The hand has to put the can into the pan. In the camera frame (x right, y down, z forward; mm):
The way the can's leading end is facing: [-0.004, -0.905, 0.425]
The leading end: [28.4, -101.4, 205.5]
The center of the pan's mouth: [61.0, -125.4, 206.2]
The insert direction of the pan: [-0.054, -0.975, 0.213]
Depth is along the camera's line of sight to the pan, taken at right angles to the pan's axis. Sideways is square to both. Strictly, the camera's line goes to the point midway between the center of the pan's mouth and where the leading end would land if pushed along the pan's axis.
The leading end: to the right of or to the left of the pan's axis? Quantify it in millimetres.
33.7 mm left

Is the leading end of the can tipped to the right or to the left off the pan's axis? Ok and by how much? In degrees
0.9° left

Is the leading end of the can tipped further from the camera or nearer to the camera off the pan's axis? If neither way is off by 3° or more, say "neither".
further
